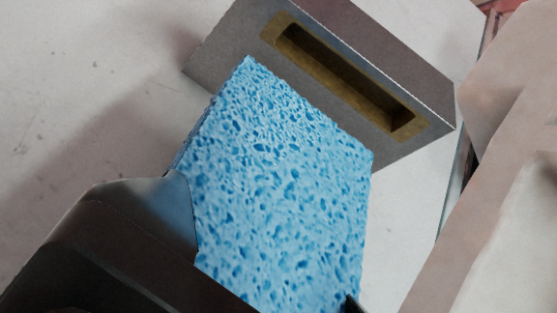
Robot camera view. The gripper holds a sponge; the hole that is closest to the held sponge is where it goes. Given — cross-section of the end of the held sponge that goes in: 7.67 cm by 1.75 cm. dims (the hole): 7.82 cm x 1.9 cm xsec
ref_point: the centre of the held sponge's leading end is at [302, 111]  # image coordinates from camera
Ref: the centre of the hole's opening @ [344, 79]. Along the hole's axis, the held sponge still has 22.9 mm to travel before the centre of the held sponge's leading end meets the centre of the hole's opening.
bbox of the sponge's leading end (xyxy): [232, 53, 371, 165]
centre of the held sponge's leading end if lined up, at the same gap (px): [336, 112]
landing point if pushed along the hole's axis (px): [312, 80]
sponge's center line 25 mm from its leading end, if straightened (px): [288, 152]
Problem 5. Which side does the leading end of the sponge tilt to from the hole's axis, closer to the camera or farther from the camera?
farther
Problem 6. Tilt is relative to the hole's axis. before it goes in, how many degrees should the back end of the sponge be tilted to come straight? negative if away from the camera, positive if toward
-6°
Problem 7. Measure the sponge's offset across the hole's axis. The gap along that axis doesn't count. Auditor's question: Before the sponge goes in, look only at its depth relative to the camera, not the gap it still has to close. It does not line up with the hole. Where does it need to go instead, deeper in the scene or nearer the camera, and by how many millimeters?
Nearer the camera, 6.5 mm
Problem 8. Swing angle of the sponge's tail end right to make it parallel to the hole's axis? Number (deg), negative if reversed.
-1
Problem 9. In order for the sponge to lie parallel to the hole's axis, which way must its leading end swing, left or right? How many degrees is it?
1° right
